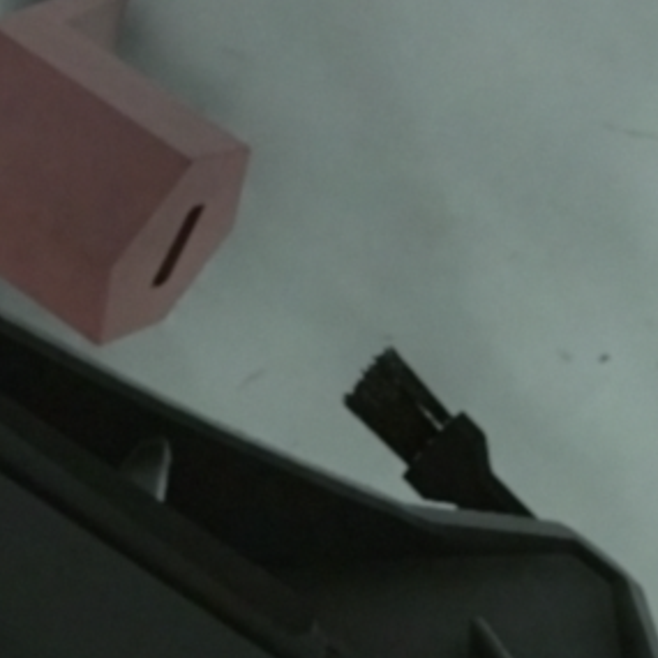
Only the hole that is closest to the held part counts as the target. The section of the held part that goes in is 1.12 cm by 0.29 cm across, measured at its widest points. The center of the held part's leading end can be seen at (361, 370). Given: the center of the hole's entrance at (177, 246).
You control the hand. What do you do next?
Tilt the held part's back end 11 degrees up in the image, pivoting on its leading end. Turn it 15 degrees clockwise, as seen from its back end. Move the held part 4.4 mm towards the camera. Then guide it straight in.
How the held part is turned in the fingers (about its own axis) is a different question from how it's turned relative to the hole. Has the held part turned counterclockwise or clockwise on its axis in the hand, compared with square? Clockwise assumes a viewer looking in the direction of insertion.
counterclockwise
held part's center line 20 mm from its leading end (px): (471, 486)
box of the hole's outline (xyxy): [148, 202, 207, 290]
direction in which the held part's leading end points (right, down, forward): [-0.69, -0.70, 0.21]
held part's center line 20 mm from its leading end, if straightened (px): (492, 461)
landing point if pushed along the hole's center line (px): (188, 250)
